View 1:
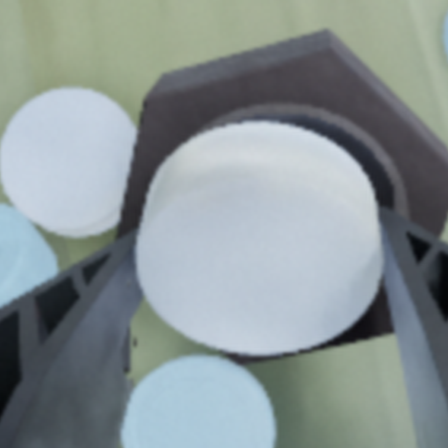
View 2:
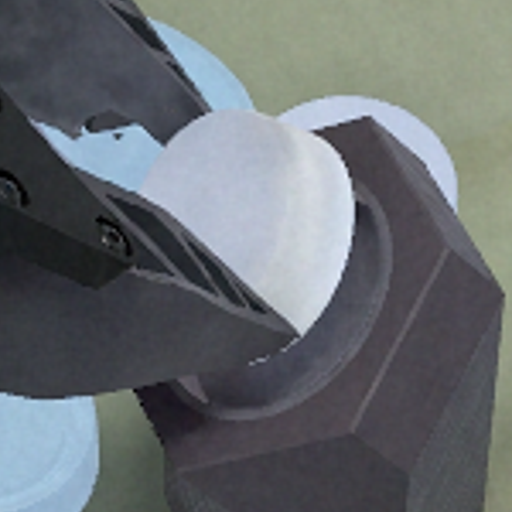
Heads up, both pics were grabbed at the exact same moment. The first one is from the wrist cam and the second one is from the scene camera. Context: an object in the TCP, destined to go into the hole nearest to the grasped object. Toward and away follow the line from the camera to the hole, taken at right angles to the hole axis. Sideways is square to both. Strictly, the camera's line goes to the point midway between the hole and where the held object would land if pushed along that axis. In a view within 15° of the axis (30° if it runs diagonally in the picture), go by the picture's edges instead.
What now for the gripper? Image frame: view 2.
Swing the object's tail end 12.8 degrees up in the image and 5.9 degrees closer to the camera, pivoting on its leading end. Shift the object 4.4 mm down in the image. Then slide it straight in.

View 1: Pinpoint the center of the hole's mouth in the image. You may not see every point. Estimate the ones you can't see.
[281, 225]

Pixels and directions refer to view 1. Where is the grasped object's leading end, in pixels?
[260, 218]

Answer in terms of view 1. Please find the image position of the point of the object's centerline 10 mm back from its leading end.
[258, 266]

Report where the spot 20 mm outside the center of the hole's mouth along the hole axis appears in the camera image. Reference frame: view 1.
[274, 294]

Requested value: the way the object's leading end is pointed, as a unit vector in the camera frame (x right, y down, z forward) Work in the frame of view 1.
[0.06, -0.45, 0.89]

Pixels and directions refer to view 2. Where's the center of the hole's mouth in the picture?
[271, 290]

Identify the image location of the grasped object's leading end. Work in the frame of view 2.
[269, 247]

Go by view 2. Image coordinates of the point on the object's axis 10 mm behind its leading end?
[215, 226]

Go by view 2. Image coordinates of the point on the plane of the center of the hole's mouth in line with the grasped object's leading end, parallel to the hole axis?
[289, 263]

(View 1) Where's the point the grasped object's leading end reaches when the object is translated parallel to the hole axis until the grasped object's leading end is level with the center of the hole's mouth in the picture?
[263, 203]

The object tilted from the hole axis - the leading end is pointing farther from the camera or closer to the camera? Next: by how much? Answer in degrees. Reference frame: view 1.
Closer, 13.7 degrees
